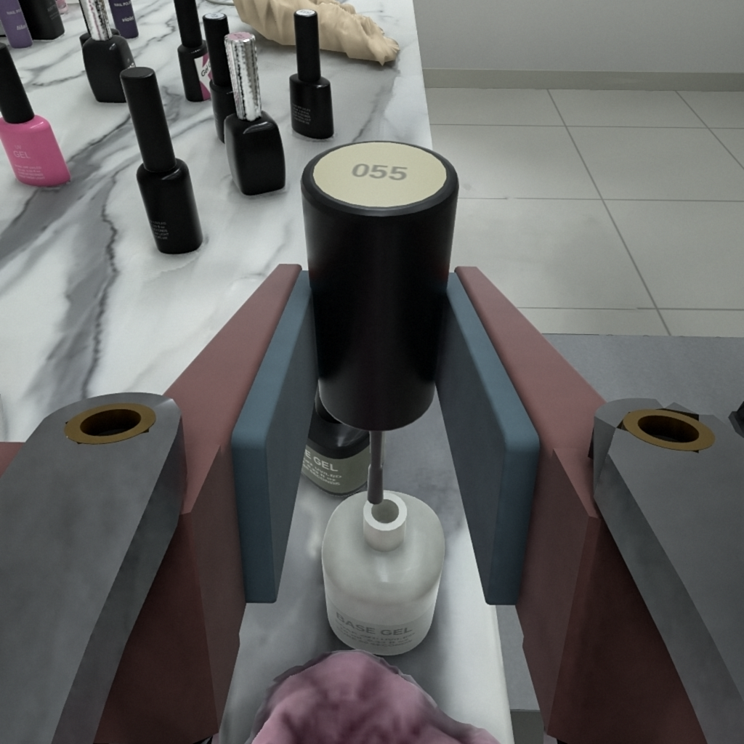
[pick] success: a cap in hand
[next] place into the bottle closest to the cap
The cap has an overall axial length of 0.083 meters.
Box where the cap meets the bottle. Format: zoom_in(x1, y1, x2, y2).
zoom_in(310, 380, 480, 550)
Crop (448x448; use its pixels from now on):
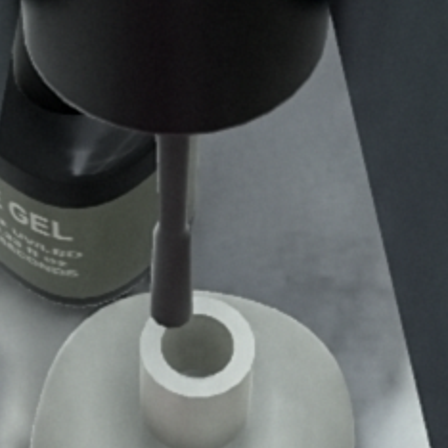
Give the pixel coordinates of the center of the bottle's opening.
(197, 345)
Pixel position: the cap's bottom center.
(171, 309)
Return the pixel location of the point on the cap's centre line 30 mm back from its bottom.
(174, 94)
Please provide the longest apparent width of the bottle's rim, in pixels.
74 px
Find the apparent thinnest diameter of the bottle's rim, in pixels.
64 px
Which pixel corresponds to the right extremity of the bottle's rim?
(234, 347)
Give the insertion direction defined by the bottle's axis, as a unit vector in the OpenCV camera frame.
[-0.01, 0.70, 0.71]
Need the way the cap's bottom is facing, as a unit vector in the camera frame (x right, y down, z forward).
[0.00, 0.70, 0.71]
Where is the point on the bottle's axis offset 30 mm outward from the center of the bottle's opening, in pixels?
(206, 152)
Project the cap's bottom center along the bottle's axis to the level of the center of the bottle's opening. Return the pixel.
(169, 374)
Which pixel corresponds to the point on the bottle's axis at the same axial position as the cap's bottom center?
(200, 279)
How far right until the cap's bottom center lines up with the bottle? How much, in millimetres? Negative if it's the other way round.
+3
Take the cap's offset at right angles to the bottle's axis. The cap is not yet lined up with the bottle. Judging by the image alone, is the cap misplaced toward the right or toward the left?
Toward the left
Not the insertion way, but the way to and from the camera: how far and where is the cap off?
3 mm too close to the camera
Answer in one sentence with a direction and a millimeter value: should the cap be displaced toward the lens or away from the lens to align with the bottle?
It should be displaced 3 mm away from the lens.
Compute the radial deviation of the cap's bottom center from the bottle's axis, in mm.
4 mm
